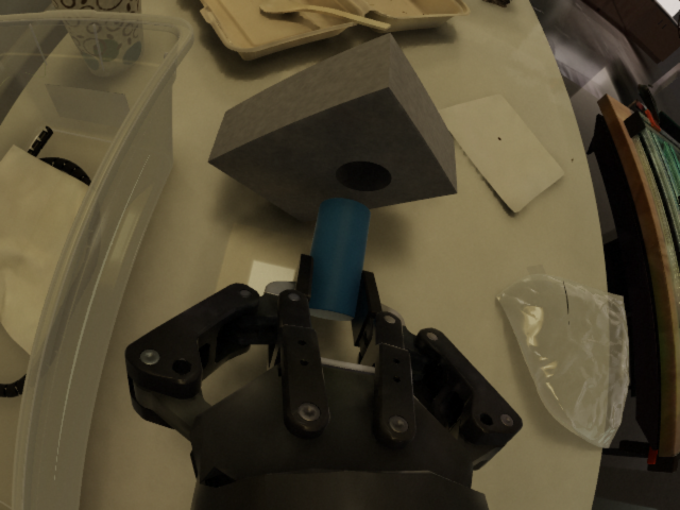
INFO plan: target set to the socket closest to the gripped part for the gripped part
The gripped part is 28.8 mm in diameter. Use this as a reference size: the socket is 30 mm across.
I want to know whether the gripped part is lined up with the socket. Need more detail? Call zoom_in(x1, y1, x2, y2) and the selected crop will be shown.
zoom_in(210, 130, 470, 390)
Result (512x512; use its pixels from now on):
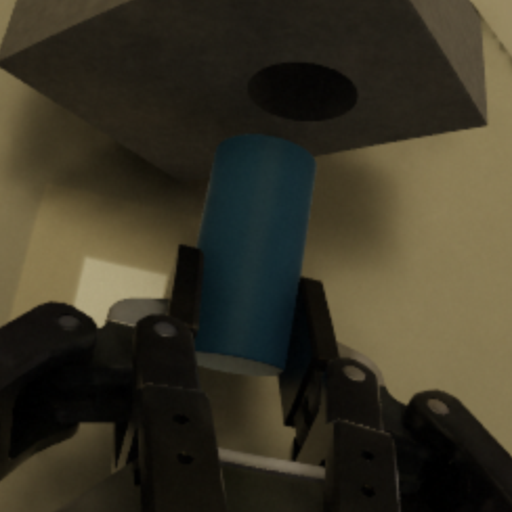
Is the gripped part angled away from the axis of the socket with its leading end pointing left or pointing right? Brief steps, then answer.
Leading end at (266, 158)
50 mm back along its center line: (236, 330)
If it were straight, that would be at (246, 332)
The difference has a component of 10.4 px left
At about 3.89 px/mm, that's 10.4 / 3.89 = 2.7 mm
Its back end leans asin(2.7 / 50) = 3° that way, so its leading end points right
Final answer: Right
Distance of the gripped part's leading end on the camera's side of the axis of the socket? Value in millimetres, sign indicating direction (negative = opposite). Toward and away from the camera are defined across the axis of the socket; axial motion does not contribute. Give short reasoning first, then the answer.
Leading end at (266, 158), socket at (302, 93)
Gap along the axis ≈ 13.5 mm
Pushed straight in, it lands at (270, 117)
Its miss has a component of 26.8 px away from the camera
Scale that way ≈ 1.83 px/mm
Offset = 26.8 / 1.83 = 14.6 mm
Final answer: -14.6
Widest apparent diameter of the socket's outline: 111 px
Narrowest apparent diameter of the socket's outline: 59 px
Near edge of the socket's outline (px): (306, 62)
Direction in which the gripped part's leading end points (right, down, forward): [0.16, -0.93, 0.32]
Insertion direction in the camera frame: [0.11, -0.94, 0.33]
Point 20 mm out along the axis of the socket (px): (296, 158)
